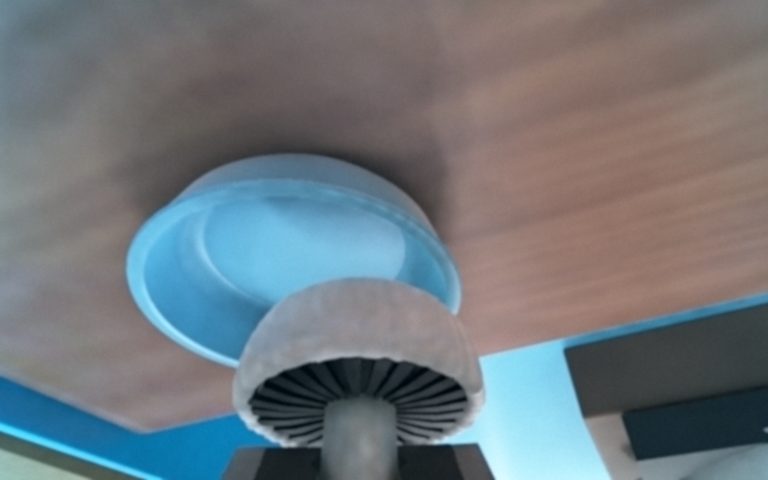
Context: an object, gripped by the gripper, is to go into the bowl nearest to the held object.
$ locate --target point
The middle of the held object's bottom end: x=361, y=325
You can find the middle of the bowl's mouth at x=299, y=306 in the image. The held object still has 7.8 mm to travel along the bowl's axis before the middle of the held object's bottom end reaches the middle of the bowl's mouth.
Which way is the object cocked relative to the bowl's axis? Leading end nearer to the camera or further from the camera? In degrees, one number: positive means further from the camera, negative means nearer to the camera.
1.1
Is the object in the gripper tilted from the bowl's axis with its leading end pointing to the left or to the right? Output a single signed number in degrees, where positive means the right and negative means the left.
-0.4
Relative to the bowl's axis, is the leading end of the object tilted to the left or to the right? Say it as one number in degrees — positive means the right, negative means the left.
-0.4
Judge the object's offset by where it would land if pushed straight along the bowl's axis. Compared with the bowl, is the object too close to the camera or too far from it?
Too close
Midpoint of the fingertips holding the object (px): x=359, y=478
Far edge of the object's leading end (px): x=354, y=367
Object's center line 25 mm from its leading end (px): x=359, y=448
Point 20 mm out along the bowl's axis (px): x=288, y=390
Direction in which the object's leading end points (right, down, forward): [-0.02, -0.73, 0.68]
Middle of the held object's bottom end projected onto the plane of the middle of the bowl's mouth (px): x=362, y=294
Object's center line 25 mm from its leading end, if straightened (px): x=358, y=449
